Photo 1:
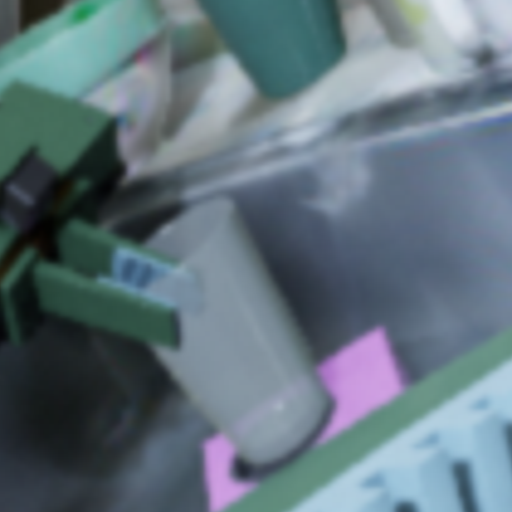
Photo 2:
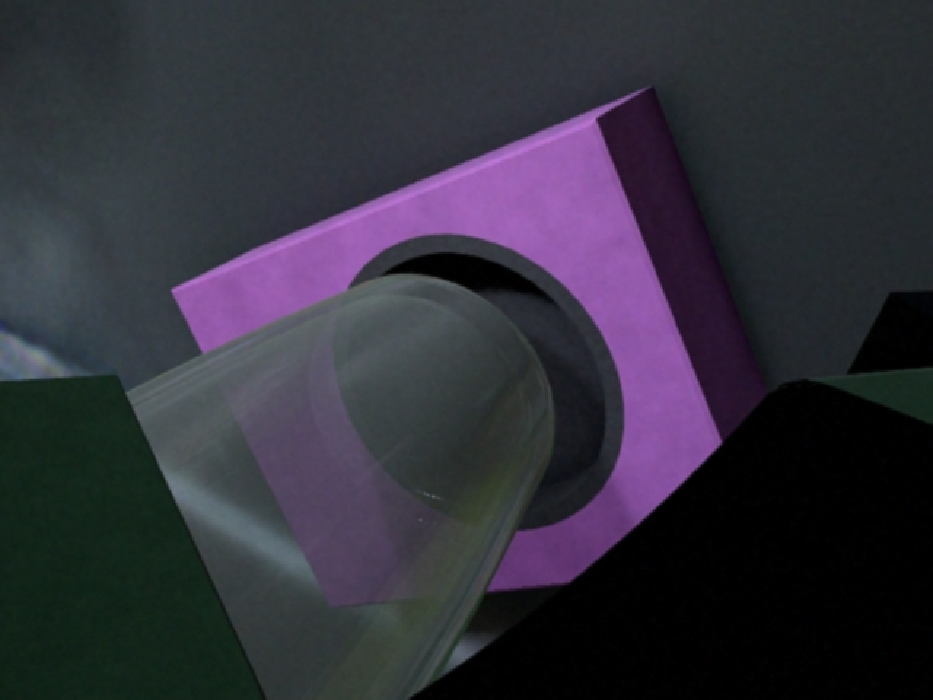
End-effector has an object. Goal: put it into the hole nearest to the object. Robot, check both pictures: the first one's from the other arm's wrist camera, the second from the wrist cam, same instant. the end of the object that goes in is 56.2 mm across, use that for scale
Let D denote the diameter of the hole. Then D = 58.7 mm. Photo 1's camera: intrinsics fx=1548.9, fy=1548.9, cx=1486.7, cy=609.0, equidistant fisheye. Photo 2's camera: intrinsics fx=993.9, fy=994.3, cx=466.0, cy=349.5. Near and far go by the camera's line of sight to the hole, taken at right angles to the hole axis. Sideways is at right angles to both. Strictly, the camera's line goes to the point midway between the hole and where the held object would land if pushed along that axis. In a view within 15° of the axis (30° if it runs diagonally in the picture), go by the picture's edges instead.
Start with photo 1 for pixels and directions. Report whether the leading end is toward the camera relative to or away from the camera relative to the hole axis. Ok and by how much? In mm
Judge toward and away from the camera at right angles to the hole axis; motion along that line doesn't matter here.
toward, 3 mm
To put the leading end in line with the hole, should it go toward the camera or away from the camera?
away
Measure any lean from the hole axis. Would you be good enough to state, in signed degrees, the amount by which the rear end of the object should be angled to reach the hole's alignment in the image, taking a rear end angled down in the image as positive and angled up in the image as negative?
-2°
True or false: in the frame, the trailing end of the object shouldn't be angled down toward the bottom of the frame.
True
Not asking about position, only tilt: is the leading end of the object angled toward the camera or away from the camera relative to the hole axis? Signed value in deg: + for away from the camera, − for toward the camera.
-1
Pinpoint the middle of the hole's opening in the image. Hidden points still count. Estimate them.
(282, 436)
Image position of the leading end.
(288, 426)
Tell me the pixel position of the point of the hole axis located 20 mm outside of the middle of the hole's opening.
(262, 405)
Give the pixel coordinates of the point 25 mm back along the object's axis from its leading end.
(262, 388)
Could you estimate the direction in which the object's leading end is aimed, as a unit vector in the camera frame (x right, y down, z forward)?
[0.08, 0.66, 0.75]
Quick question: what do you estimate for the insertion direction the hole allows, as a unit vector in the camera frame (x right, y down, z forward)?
[0.05, 0.67, 0.74]
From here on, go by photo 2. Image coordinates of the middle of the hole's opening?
(468, 390)
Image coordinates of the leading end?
(436, 394)
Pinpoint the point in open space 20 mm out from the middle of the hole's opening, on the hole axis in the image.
(420, 435)
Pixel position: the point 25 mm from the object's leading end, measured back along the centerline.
(374, 453)
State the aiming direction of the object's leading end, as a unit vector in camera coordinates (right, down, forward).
[0.43, -0.39, 0.81]
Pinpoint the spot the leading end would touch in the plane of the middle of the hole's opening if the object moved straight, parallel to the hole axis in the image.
(444, 387)
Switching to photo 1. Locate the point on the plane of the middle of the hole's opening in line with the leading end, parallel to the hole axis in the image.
(291, 432)
